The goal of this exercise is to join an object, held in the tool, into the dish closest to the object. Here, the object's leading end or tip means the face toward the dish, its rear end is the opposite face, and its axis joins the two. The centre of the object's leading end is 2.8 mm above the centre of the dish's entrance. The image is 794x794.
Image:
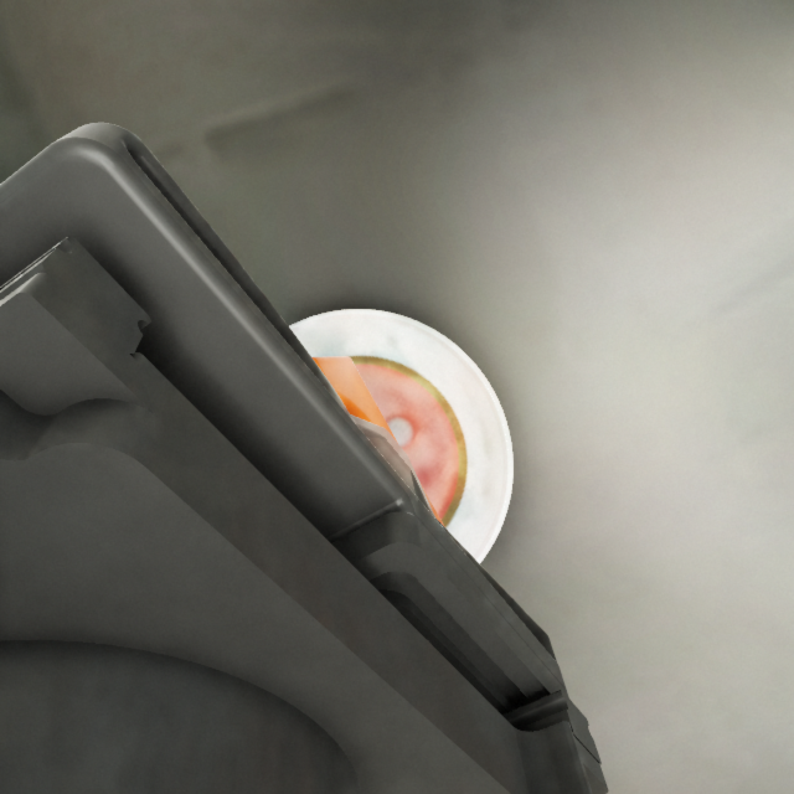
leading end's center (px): (359, 476)
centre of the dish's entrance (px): (354, 464)
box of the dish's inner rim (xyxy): [216, 317, 504, 612]
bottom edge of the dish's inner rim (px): (354, 613)
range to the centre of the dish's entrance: 19.1 cm
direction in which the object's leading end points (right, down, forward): [0.23, -0.07, 0.97]
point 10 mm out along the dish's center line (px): (346, 468)
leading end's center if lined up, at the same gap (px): (352, 465)
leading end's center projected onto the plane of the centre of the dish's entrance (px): (361, 474)
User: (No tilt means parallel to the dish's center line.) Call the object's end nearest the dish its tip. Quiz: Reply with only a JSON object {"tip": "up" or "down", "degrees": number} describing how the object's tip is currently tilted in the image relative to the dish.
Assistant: {"tip": "up", "degrees": 4}
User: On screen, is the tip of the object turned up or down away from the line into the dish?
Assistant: up
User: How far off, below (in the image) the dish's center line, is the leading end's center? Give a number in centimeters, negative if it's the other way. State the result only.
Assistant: 0.3
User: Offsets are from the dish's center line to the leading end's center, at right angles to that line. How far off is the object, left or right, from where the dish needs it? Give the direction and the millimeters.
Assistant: 2 mm right
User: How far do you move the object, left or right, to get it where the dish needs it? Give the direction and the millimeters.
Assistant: 2 mm left
